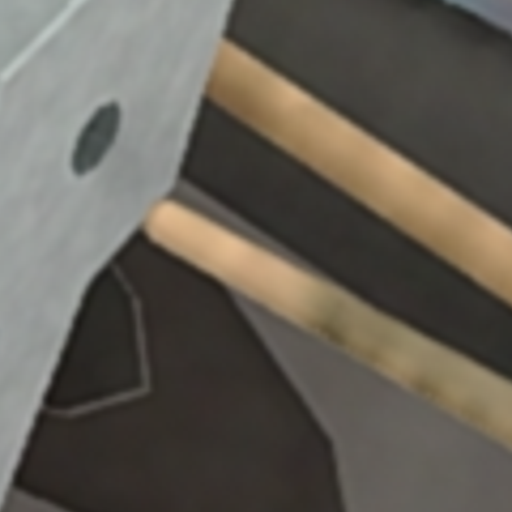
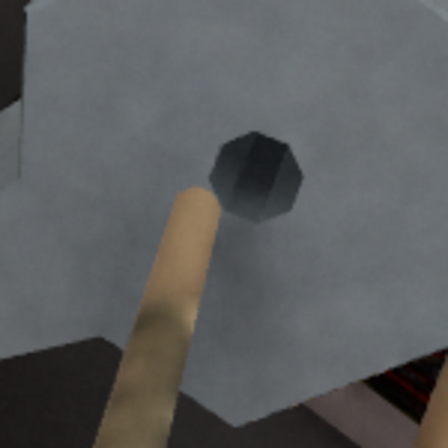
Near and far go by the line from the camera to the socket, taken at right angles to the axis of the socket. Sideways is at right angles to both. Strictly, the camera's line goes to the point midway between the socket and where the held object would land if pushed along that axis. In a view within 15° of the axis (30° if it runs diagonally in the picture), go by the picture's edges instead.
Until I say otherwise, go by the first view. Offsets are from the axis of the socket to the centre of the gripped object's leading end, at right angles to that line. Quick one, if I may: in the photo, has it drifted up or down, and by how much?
Down, 2.8 mm
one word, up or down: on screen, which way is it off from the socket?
down
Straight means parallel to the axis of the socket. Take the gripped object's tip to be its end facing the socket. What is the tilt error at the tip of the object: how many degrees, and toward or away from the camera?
13° toward the camera
